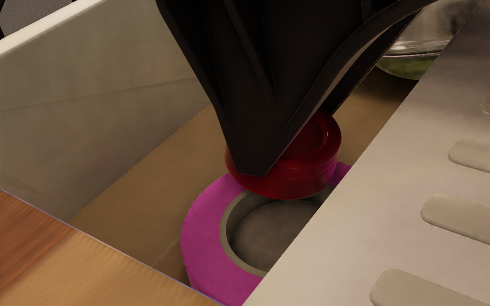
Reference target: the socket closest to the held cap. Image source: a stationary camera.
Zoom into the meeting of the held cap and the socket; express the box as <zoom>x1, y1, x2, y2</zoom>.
<zoom>100, 16, 390, 306</zoom>
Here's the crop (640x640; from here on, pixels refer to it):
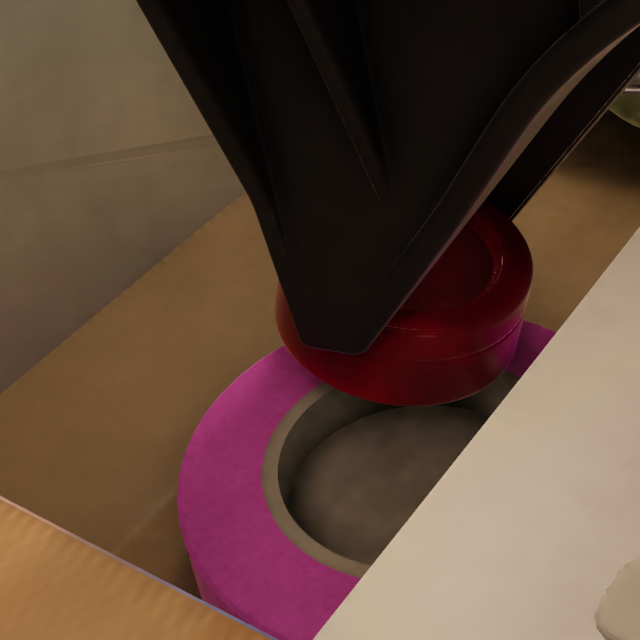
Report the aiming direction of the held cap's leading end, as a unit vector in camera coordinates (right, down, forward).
[-0.09, 0.73, 0.67]
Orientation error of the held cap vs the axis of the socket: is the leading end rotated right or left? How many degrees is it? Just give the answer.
Left, 12 degrees
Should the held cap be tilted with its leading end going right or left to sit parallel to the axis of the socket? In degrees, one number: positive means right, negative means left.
12
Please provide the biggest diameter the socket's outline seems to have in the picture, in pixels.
281 px
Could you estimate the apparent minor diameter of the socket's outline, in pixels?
203 px
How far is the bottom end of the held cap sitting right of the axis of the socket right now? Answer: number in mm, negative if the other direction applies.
-0.7
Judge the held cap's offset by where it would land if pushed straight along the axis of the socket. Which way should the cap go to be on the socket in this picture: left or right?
right
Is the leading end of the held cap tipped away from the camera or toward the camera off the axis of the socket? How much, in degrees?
Away, 5 degrees
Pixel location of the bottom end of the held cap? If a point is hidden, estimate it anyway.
(396, 317)
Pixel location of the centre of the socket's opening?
(415, 457)
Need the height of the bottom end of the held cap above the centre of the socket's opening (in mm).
5.4 mm
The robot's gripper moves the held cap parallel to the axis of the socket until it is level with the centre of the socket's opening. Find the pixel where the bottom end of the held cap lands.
(398, 339)
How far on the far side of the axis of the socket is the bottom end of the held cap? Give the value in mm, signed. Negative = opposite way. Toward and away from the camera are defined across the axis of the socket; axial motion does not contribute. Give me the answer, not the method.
30.6
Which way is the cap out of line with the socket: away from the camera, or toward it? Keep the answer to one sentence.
It is out of line away from the camera.
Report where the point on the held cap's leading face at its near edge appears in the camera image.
(403, 407)
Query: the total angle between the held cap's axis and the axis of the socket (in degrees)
13 degrees
